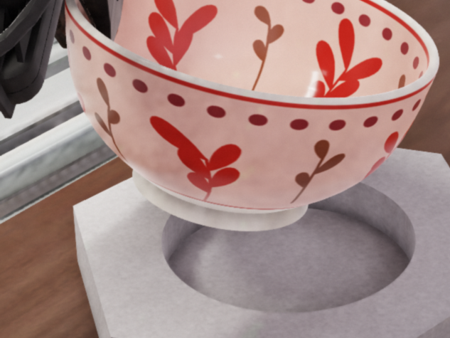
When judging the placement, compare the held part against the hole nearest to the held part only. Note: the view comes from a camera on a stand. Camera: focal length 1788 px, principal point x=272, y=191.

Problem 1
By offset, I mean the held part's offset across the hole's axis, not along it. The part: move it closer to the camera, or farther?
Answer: Closer

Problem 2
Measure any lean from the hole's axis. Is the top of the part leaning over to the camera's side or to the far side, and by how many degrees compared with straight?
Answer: To the far side, 6 degrees.

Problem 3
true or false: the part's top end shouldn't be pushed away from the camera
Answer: true

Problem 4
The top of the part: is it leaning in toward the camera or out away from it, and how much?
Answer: Out away from the camera, 6 degrees

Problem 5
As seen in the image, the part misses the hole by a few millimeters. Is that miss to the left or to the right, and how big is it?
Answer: To the left, 20.7 mm

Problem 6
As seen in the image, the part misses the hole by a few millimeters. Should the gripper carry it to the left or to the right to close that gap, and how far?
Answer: To the right, 20.7 mm

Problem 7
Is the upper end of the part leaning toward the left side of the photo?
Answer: No

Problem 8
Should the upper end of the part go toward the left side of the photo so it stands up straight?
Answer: Yes
